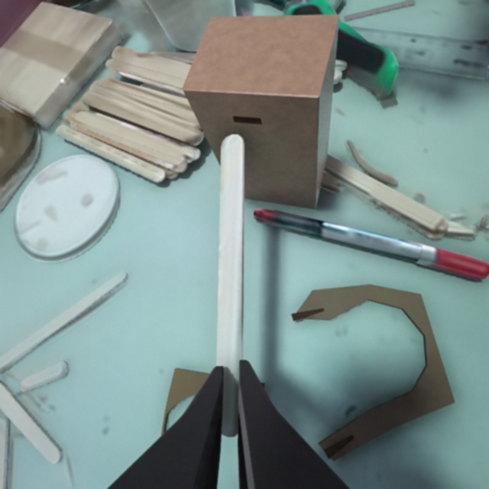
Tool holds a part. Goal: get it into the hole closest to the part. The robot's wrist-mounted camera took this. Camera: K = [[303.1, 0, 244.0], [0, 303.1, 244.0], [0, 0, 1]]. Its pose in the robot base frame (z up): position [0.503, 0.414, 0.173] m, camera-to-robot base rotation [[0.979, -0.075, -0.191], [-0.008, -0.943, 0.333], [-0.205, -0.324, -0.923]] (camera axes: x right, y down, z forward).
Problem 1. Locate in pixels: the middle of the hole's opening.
(247, 120)

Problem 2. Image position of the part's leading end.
(232, 135)

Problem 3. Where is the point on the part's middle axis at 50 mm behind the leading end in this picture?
(230, 255)

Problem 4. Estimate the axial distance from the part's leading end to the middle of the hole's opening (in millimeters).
5.3 mm

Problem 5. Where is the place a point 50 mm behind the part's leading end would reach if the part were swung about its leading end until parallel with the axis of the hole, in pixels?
(195, 248)

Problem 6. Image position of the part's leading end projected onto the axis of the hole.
(243, 131)

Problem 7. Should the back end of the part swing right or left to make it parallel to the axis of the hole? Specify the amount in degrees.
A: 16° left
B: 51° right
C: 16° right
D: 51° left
A

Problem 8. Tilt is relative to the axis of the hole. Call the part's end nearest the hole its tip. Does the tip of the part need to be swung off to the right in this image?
Yes.

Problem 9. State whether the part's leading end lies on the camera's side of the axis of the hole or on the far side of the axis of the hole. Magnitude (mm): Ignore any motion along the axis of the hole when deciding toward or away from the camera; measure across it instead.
Far side, 5.4 mm

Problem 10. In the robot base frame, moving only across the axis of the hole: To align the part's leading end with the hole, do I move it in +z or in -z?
+z

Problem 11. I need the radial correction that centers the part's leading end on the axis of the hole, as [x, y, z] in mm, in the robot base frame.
[5.4, -1.5, 3.3]

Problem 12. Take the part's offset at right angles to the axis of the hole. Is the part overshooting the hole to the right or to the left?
left

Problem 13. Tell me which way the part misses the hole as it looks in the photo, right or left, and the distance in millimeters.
Left, 3.7 millimeters

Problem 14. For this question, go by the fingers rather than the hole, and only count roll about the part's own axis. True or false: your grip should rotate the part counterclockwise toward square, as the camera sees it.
False

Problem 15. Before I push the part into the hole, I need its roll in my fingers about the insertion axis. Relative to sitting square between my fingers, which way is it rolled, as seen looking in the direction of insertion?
Counterclockwise

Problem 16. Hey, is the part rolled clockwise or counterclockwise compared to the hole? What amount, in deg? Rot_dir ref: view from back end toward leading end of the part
Counterclockwise, 11°

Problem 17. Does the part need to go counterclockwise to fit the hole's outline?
No

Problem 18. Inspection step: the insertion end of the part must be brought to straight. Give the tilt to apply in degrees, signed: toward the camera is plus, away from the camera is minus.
-3°

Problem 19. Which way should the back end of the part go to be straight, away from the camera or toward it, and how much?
Toward the camera, 3 degrees.

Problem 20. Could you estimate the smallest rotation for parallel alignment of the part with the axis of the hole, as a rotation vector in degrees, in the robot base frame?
[-9, 2, -13]
